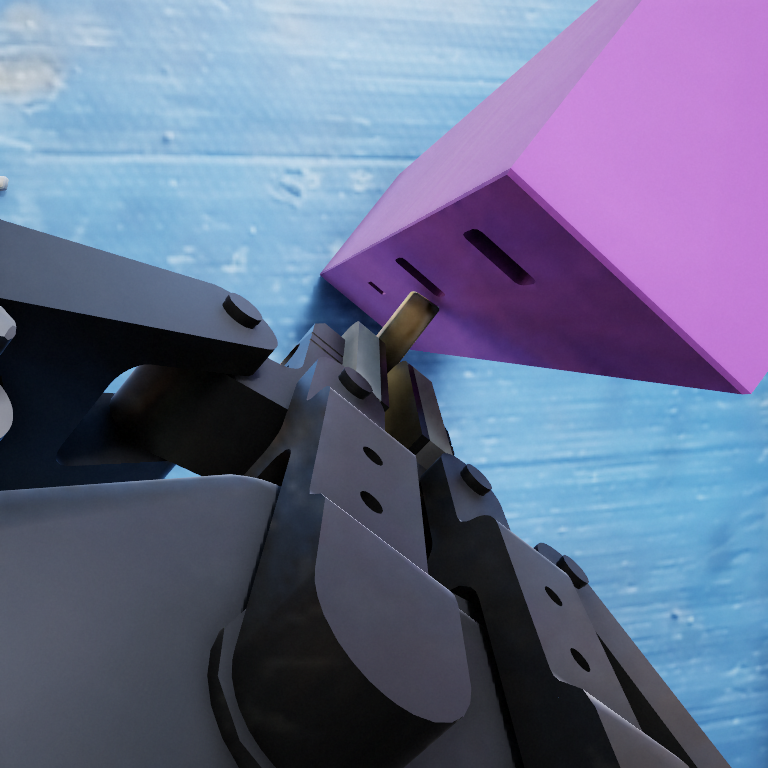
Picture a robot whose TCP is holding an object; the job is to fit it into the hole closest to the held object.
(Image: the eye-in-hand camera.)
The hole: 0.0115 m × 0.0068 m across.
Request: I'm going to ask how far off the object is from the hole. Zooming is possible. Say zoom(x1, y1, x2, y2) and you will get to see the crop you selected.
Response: zoom(350, 230, 500, 380)
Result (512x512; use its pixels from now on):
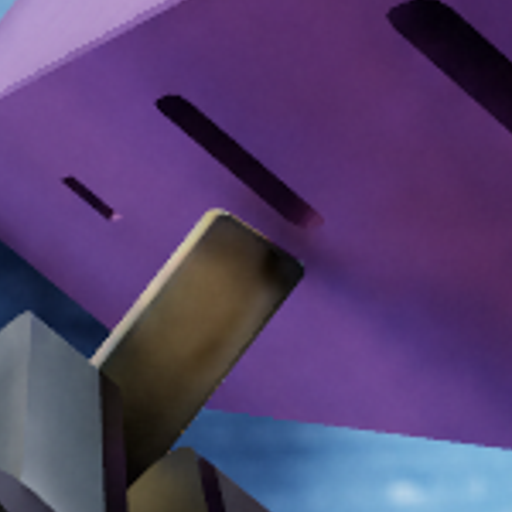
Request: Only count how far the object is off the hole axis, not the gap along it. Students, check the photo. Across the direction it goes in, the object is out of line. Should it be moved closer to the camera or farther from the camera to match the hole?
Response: Closer
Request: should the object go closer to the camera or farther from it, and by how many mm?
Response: closer to the camera, 8.3 mm
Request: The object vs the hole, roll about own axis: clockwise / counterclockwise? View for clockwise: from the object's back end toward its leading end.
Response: Clockwise
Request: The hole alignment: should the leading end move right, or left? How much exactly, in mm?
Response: 3.7 mm left
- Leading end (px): x=265, y=231
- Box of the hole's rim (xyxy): [148, 91, 332, 228]
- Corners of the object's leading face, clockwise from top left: x=217, y=193, x=232, y=195, x=313, y=269, x=298, y=267
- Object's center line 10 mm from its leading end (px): x=165, y=361
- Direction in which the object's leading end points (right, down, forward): [0.61, -0.79, 0.08]
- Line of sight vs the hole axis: 77.5 degrees
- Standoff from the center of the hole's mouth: 0.5 mm
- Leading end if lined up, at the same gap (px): x=233, y=168
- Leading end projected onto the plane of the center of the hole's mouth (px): x=270, y=225
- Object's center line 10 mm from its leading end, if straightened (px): x=164, y=361
